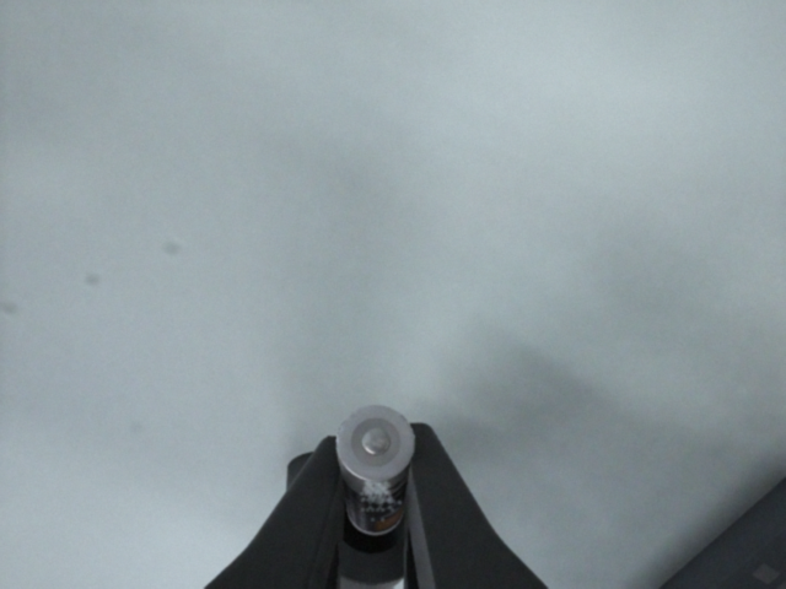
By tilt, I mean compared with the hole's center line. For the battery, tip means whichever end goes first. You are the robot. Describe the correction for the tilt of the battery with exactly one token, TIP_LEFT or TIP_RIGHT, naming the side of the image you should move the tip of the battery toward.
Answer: TIP_LEFT
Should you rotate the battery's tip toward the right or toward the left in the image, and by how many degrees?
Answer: Toward the left, 11°
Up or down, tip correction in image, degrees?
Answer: Down 5°
